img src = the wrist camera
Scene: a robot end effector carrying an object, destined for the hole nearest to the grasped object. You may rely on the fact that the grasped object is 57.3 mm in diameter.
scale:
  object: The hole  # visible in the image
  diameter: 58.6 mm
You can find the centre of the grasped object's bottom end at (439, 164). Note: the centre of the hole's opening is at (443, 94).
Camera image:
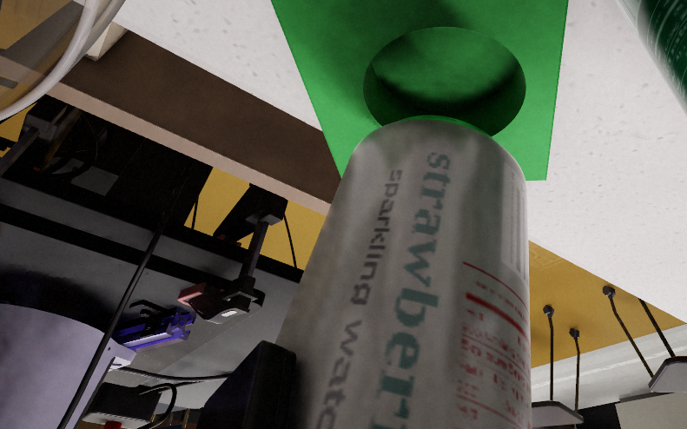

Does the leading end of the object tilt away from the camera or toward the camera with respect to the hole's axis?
Away

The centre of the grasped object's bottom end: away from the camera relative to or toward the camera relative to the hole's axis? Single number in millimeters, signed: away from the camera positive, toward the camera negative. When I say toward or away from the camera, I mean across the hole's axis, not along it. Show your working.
Leading end at (439, 164), hole at (443, 94)
Gap along the axis ≈ 23.4 mm
Pushed straight in, it lands at (439, 114)
Its miss has a component of 20.1 px away from the camera
Scale that way ≈ 1.94 px/mm
Offset = 20.1 / 1.94 = 10.4 mm
Answer: 10.4

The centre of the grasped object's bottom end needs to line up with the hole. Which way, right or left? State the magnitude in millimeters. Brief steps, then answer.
Leading end at (439, 164), hole at (443, 94)
Gap along the axis ≈ 23.4 mm
Pushed straight in, it lands at (439, 114)
Its miss has a component of 4.0 px left
Scale that way ≈ 2.7 px/mm
Offset = 4.0 / 2.7 = 1.5 mm
Answer: Right, 1.5 mm

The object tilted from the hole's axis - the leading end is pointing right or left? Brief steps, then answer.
Leading end at (439, 164)
50 mm back along its center line: (409, 321)
If it were straight, that would be at (437, 327)
The difference has a component of 27.9 px left
At about 4.07 px/mm, that's 27.9 / 4.07 = 6.9 mm
Its back end leans asin(6.9 / 50) = 8° that way, so its leading end points right
Answer: Right

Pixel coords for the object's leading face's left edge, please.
(371, 156)

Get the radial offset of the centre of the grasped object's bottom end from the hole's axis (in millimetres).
10.4 mm
